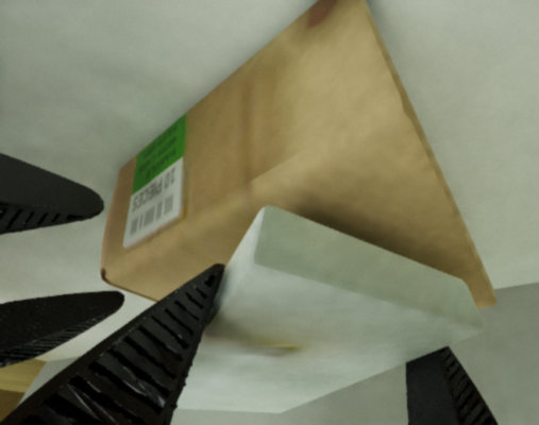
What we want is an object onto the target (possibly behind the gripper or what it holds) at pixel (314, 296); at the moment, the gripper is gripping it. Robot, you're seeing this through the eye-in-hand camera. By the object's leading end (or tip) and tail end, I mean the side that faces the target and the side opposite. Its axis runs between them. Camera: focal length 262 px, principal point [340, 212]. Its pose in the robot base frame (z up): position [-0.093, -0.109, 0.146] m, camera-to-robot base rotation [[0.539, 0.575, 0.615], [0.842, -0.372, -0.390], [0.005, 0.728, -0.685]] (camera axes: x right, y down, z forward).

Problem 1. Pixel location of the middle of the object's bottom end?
[280, 333]

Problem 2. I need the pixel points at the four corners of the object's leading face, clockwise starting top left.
[266, 199], [465, 279], [285, 380], [164, 368]

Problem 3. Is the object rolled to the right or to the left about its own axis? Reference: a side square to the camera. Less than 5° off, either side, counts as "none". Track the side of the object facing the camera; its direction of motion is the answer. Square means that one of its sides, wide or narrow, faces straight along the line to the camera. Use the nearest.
right

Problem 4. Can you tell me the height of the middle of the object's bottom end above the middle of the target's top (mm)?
22.5

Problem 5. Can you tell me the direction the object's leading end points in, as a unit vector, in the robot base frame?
[0.00, -0.05, -1.00]

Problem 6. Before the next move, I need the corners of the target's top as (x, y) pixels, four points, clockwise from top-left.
[101, 284], [403, 119], [496, 307], [286, 352]

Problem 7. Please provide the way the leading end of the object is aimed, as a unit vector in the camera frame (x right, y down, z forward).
[-0.04, -0.71, 0.70]

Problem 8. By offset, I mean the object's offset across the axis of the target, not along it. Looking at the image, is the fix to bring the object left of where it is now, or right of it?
The fix is to bring it right.

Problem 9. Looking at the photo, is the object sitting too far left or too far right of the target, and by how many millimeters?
Too far left, 17.4 mm

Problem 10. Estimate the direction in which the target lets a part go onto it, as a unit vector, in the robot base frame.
[0.00, 0.00, -1.00]

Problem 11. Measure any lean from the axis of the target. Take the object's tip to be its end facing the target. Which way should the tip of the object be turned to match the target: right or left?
Right

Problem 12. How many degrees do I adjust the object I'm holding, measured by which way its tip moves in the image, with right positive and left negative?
2°

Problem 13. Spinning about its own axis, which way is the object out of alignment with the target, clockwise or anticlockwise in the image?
It's out anticlockwise.

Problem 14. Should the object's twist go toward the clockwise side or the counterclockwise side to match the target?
clockwise

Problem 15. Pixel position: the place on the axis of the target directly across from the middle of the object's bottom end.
[311, 335]

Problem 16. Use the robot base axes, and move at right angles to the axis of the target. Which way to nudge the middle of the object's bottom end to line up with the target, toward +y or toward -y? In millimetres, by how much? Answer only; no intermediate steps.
13.5 mm +y

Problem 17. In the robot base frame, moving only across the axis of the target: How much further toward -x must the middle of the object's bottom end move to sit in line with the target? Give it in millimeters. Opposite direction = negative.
-11.0

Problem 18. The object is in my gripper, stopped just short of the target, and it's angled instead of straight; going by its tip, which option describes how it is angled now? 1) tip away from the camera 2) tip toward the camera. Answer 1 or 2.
1
